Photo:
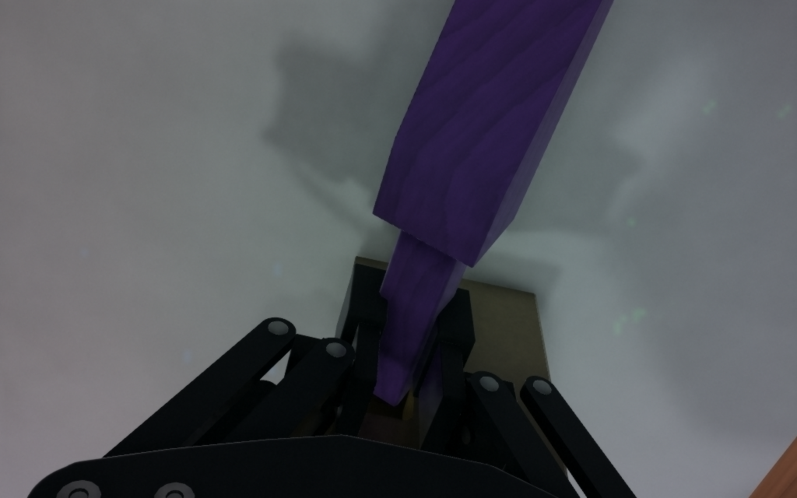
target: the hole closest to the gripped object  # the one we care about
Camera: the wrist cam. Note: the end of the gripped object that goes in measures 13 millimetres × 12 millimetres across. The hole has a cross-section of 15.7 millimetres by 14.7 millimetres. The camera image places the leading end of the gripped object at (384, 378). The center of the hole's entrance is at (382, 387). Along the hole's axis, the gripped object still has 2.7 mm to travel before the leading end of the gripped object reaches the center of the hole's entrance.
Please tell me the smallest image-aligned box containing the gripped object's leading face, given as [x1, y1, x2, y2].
[347, 349, 420, 410]

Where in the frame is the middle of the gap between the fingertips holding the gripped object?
(401, 300)

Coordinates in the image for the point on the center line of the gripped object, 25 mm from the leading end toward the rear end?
(417, 295)

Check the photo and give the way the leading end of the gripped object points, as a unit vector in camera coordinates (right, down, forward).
[-0.27, 0.78, 0.56]

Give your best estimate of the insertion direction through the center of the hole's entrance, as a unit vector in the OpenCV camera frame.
[-0.21, 0.80, 0.57]

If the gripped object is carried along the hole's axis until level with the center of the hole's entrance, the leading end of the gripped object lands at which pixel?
(382, 386)

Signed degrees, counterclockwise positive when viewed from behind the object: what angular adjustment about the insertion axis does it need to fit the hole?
+24

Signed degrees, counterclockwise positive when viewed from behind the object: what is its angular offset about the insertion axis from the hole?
-24

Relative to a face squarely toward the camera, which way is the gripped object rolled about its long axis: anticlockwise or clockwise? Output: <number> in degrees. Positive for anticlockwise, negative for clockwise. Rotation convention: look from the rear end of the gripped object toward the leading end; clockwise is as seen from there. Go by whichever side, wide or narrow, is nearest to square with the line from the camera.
-14

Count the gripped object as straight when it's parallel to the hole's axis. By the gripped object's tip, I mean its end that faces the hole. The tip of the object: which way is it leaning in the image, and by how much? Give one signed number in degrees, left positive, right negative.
4°

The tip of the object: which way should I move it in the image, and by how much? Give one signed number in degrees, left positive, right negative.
-4°
